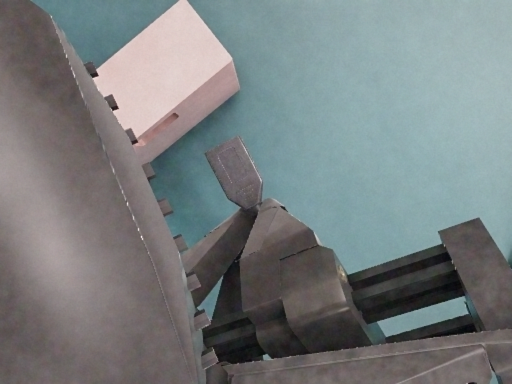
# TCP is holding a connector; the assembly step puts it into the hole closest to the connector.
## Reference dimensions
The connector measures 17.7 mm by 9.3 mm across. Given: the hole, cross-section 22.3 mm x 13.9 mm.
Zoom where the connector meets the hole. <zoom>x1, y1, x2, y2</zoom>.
<zoom>90, 0, 350, 260</zoom>
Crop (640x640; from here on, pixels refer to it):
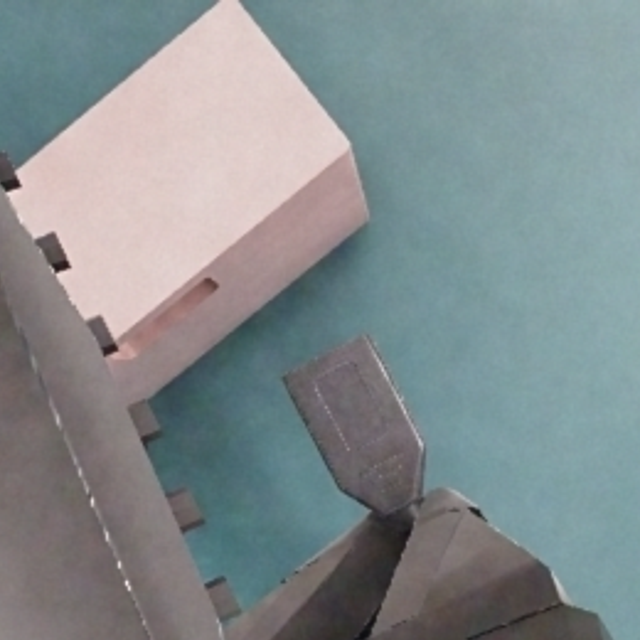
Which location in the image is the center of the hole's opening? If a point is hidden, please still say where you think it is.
(167, 320)
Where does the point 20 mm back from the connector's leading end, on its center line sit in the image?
(376, 453)
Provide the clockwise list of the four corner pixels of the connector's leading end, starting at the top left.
(278, 375), (367, 329), (369, 333), (284, 377)
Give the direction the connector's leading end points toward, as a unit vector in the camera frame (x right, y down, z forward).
[-0.46, -0.89, -0.04]
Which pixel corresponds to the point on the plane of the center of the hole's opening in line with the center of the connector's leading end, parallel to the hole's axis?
(245, 255)
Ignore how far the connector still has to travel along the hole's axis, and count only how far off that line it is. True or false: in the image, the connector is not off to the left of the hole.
True
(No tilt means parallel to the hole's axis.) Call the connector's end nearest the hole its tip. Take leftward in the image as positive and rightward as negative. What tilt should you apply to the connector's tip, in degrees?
11°
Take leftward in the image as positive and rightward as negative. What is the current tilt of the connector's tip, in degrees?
-11°
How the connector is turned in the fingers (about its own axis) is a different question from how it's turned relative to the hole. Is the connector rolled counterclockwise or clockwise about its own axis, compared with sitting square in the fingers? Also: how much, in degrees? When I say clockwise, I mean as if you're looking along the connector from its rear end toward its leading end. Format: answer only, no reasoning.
15° clockwise
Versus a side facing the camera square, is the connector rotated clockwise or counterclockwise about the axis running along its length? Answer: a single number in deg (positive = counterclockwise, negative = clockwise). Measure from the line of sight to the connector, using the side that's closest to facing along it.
2
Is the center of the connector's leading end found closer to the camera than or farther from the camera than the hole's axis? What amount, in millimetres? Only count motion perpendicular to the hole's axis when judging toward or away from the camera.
2.0 mm closer
